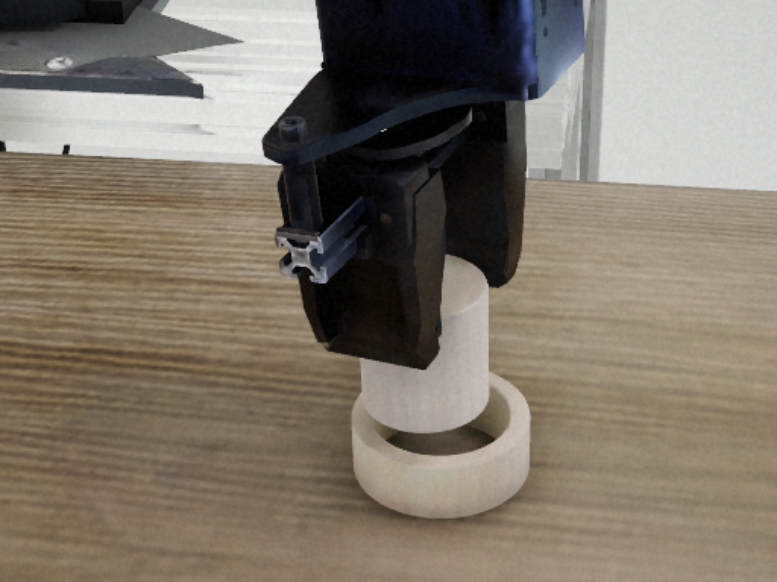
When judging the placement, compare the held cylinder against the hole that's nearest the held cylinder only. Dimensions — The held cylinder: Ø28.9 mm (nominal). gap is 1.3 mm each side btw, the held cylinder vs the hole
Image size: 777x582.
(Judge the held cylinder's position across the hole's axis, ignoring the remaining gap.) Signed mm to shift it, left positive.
-3.4 mm
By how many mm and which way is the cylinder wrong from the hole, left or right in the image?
3.4 mm left
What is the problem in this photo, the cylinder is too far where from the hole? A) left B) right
A
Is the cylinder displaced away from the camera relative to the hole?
Yes
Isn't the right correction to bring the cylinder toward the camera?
Yes
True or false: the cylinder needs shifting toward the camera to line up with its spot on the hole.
True
